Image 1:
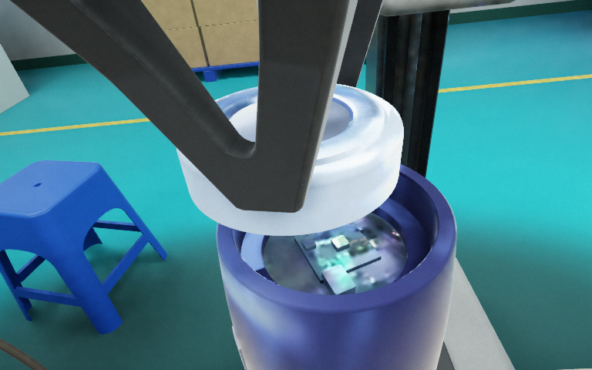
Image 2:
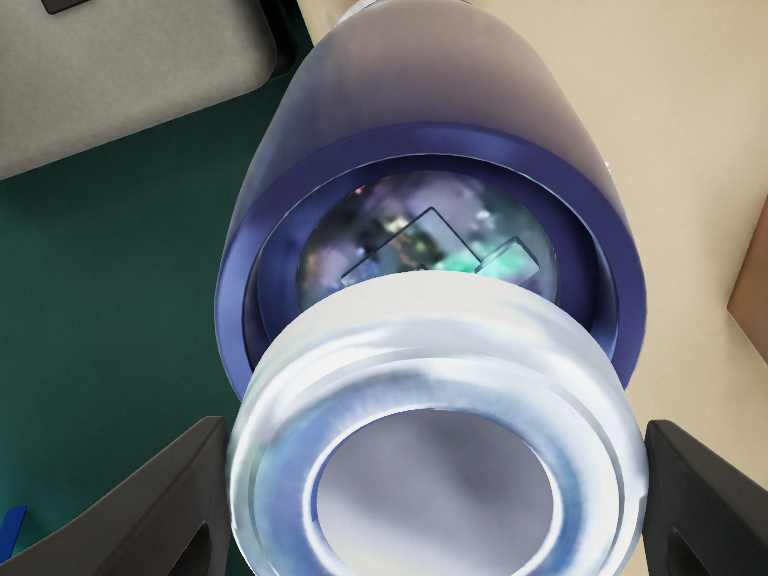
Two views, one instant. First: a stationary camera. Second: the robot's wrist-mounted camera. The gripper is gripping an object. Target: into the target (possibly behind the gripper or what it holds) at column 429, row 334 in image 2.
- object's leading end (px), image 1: (292, 164)
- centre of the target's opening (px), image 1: (331, 210)
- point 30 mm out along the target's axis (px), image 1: (326, 122)
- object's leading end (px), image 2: (432, 447)
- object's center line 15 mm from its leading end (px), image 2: (434, 512)
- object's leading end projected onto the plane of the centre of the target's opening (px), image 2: (430, 388)
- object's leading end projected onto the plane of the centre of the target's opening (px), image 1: (297, 207)
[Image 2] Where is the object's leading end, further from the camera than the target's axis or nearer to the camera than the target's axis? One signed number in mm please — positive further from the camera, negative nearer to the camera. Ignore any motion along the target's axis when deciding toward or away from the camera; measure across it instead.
+10.8
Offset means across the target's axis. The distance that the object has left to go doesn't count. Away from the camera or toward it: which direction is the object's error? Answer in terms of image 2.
Away from the camera.
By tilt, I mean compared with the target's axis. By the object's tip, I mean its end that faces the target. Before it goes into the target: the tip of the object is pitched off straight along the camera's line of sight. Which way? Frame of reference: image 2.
Away from the lens
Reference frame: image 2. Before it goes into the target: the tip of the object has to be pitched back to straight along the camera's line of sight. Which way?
Toward the lens
